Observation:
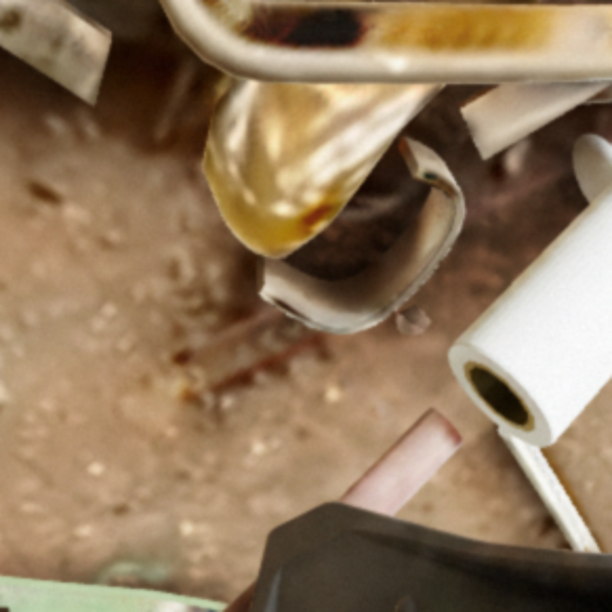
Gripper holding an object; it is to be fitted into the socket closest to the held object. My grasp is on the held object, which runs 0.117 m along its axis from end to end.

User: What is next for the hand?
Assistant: Tilt the object's rear end 3° closer to the camera, pivoting on its leading end. Shift the object 3 mm right. Then push it straight in.
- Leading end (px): (445, 425)
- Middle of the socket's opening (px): (498, 396)
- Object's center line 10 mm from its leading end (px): (402, 469)
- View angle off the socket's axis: 70°
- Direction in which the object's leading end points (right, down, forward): [0.71, -0.60, 0.37]
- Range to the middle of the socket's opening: 18.0 cm
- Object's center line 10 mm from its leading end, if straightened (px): (404, 469)
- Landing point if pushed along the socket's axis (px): (485, 383)
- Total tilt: 3°
